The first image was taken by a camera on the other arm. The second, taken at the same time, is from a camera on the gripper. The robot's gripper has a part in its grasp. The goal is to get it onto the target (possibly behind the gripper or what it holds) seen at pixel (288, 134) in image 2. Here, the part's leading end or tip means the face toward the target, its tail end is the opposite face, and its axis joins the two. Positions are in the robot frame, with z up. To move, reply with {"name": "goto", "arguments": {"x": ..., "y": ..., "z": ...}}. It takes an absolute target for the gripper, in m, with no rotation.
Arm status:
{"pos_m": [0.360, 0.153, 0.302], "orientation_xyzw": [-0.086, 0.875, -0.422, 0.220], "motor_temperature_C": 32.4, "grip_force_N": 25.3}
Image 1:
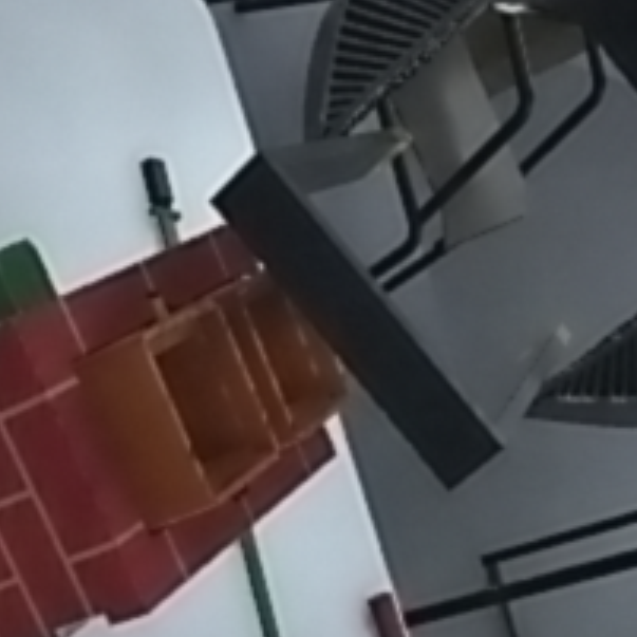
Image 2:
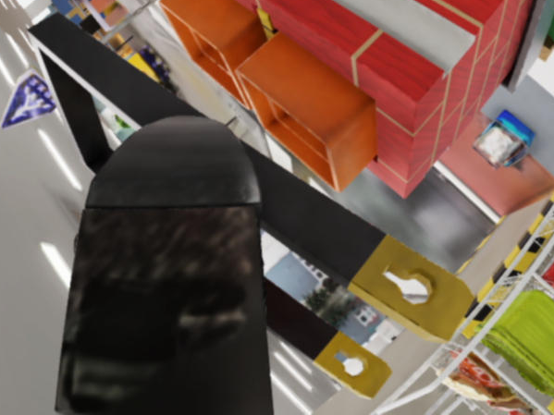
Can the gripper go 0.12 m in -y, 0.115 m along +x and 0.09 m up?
{"name": "goto", "arguments": {"x": 0.475, "y": 0.033, "z": 0.392}}
